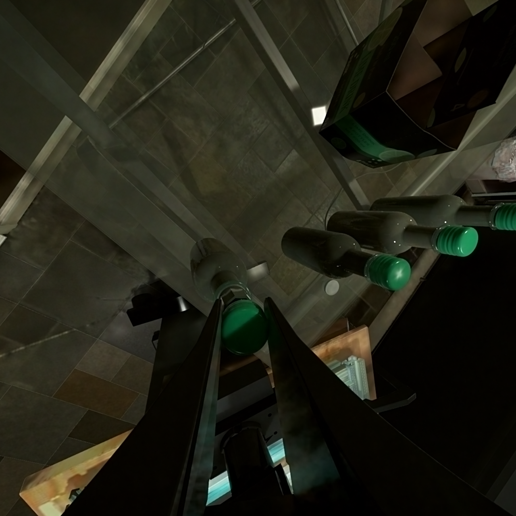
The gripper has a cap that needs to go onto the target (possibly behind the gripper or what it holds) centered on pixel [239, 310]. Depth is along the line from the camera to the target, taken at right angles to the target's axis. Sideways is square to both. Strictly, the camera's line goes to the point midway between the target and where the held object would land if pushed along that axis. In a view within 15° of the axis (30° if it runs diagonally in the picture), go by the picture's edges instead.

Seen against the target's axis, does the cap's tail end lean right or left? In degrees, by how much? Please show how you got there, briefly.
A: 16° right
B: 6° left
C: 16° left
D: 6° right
Leading end at (243, 321)
10 mm back along its center line: (244, 327)
If it were straight, that would be at (248, 330)
The difference has a component of 2.0 px left
At about 1.92 px/mm, that's 2.0 / 1.92 = 1.0 mm
Its tail end leans asin(1.0 / 10) = 6° that way, so its leading end points right
Final answer: B

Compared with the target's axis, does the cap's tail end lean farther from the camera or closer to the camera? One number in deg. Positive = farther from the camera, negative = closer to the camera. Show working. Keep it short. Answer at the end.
If it were straight, the cap would be seen about 32° from end-on
It's seen about 18° from end-on
Its tail end leans 32 - 18 = 14° closer to the camera, so its leading end points farther from the camera
Final answer: -14

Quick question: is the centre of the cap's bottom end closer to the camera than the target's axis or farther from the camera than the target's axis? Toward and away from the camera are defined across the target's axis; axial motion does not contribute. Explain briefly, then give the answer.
Leading end at (243, 321), target at (239, 310)
Gap along the axis ≈ 7.5 mm
Pushed straight on, it lands at (240, 315)
Its miss has a component of 5.2 px farther from the camera
Scale that way ≈ 1.46 px/mm
Offset = 5.2 / 1.46 = 3.6 mm
Final answer: Farther
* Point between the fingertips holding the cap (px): (242, 301)
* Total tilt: 16°
